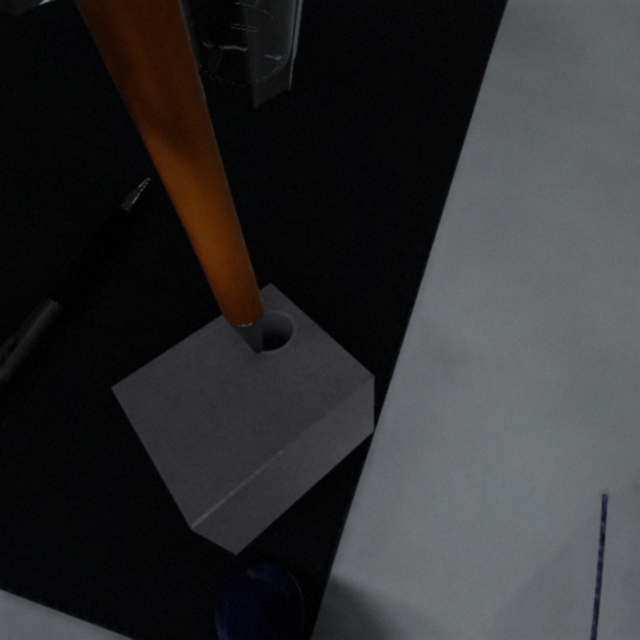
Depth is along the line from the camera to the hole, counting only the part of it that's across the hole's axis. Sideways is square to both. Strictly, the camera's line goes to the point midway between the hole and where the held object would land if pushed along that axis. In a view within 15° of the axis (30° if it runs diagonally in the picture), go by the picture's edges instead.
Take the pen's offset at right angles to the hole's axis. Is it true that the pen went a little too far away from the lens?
No
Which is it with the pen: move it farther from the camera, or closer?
Move it farther from the camera, 5.6 mm.
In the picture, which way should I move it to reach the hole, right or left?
right
